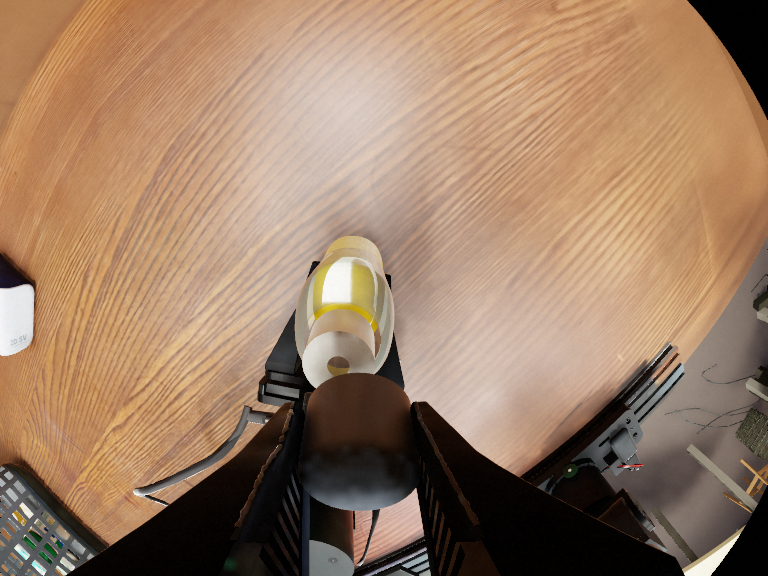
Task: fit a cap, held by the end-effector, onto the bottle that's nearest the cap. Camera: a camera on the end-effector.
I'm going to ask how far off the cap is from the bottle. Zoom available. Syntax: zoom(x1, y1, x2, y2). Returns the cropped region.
zoom(230, 320, 470, 560)
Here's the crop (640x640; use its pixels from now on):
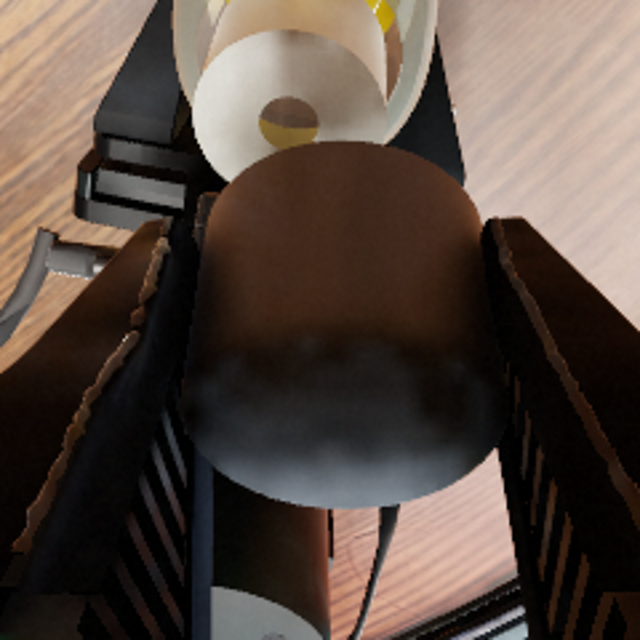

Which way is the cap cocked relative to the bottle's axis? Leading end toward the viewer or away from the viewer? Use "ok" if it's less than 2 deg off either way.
toward

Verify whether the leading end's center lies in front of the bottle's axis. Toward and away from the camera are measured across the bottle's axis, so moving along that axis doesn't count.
no

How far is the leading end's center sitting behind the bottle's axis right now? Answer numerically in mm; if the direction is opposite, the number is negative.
+5.2

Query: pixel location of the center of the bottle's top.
(288, 123)

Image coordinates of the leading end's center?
(345, 251)

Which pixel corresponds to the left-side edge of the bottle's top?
(190, 114)

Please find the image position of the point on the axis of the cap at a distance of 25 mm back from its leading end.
(344, 423)

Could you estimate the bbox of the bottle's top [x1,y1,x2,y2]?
[192, 33, 386, 206]

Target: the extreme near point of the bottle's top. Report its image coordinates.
(294, 31)

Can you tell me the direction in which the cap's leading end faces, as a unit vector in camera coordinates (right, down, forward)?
[-0.05, -0.38, 0.92]

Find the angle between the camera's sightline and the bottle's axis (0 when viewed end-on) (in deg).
27.0 deg

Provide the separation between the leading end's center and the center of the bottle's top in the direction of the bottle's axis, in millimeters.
21.2 mm

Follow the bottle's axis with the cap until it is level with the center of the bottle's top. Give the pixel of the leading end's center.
(346, 162)
